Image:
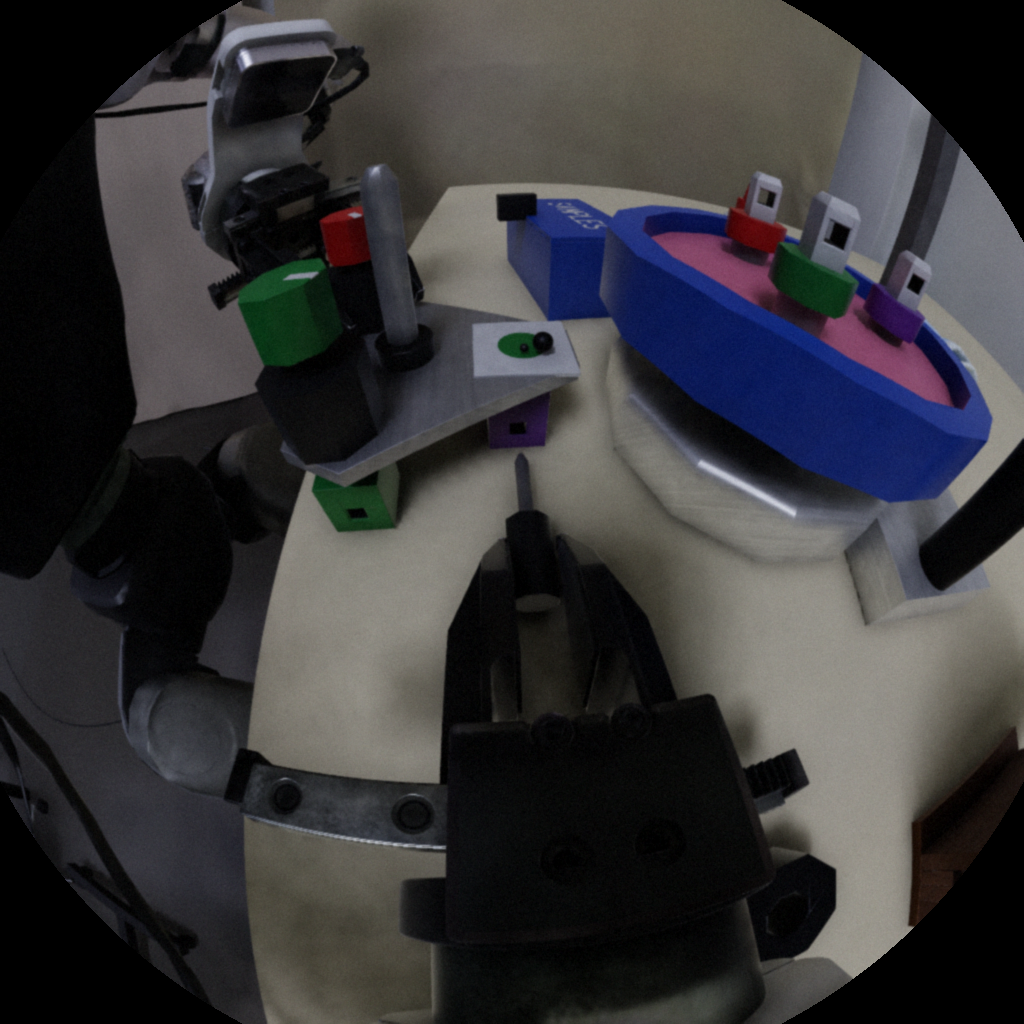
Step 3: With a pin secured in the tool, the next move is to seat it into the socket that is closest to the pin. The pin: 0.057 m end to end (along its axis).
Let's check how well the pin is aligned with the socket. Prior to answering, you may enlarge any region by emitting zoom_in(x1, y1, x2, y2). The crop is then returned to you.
zoom_in(450, 400, 570, 520)
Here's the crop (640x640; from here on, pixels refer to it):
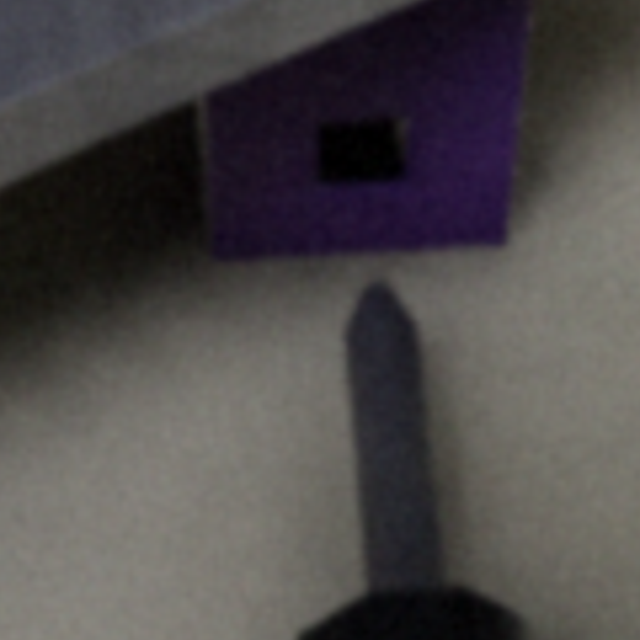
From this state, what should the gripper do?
Shift the pin 2 mm closer to the camera. Then push it straight in.
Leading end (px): (376, 289)
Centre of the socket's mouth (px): (362, 157)
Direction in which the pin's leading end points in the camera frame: [-0.06, -0.83, 0.56]
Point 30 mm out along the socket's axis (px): (408, 500)
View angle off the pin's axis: 48°
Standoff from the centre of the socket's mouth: 10 mm
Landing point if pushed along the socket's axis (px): (362, 182)
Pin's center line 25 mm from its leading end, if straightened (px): (416, 594)
